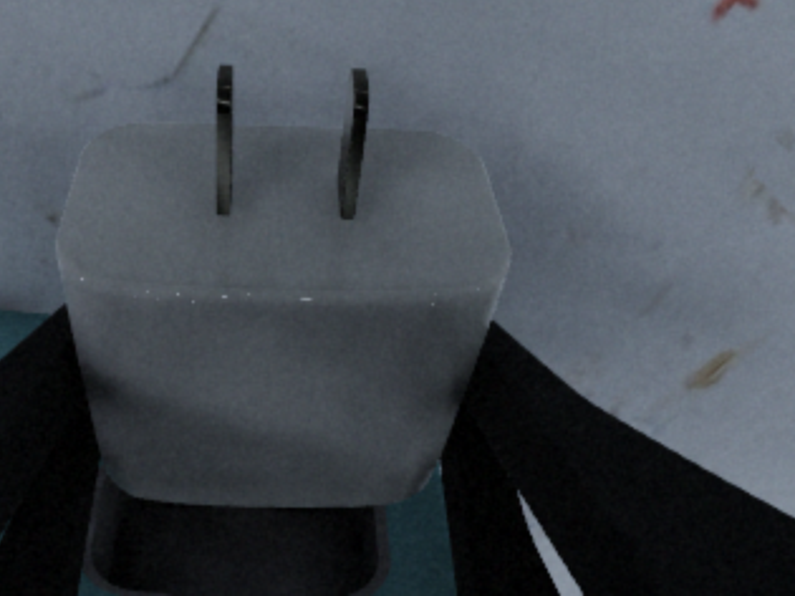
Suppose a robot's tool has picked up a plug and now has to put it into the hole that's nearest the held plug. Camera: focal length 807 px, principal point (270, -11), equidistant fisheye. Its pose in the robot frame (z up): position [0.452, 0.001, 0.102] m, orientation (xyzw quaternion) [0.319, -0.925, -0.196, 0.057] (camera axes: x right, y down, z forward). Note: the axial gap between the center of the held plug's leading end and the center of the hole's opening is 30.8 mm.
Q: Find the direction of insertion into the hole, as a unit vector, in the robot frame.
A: [-0.60, 0.80, 0.00]
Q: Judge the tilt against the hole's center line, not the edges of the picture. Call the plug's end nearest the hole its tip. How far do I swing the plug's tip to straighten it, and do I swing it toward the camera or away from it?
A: 4°, toward the camera
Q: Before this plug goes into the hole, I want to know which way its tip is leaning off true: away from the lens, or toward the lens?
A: Away from the lens
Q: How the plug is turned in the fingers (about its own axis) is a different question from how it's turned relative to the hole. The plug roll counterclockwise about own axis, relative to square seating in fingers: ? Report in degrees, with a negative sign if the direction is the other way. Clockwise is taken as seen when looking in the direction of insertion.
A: 0
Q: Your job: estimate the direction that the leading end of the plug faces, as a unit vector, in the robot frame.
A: [-0.58, 0.81, -0.07]
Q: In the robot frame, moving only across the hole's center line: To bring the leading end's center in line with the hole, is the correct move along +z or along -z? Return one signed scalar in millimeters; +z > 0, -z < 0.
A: +0.1
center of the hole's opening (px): (235, 525)
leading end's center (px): (269, 432)
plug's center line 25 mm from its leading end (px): (276, 333)
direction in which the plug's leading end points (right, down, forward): [-0.04, 0.88, 0.46]
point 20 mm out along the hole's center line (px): (233, 468)
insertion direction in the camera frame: [-0.01, 0.92, 0.40]
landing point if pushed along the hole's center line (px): (266, 526)
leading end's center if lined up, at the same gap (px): (232, 431)
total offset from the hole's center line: 5.5 mm
